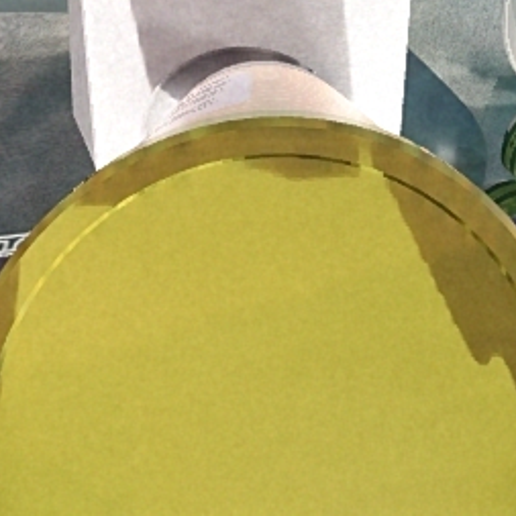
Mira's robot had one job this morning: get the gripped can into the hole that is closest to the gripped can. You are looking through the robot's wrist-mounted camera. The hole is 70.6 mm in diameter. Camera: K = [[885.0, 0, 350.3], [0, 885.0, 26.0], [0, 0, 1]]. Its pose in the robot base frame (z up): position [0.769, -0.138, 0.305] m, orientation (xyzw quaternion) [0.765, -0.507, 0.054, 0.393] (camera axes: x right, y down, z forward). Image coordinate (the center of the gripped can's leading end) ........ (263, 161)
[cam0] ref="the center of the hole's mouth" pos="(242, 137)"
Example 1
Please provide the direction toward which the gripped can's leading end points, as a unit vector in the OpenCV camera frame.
[-0.11, 0.00, 0.99]
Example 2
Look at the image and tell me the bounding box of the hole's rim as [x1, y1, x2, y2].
[140, 46, 342, 220]
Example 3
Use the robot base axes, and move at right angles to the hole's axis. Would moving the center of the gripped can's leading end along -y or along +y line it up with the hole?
+y
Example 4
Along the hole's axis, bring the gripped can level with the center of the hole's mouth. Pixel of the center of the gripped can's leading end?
(262, 137)
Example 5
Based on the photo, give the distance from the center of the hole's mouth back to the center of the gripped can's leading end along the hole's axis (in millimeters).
15.5
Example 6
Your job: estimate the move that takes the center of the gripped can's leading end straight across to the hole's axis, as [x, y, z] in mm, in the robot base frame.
[-3.0, 5.5, -2.7]
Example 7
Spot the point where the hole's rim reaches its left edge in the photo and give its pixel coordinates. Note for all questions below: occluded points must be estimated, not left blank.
(139, 141)
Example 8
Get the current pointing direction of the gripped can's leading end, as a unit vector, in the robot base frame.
[-0.36, -0.57, -0.73]
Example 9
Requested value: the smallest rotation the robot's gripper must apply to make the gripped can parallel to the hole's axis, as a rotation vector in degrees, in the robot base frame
[11, -19, 9]
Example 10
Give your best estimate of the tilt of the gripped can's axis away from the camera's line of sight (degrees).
9
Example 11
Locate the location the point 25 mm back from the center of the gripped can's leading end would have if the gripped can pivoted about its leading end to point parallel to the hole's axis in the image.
(264, 206)
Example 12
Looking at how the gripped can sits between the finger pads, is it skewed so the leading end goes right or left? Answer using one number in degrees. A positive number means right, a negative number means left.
0
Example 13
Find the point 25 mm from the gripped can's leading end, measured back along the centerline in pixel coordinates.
(263, 174)
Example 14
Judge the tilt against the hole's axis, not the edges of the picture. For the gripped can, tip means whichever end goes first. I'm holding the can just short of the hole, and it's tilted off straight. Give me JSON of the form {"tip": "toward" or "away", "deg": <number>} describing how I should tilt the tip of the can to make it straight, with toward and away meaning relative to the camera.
{"tip": "toward", "deg": 24}
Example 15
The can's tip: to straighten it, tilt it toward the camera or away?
Toward, by 24°.
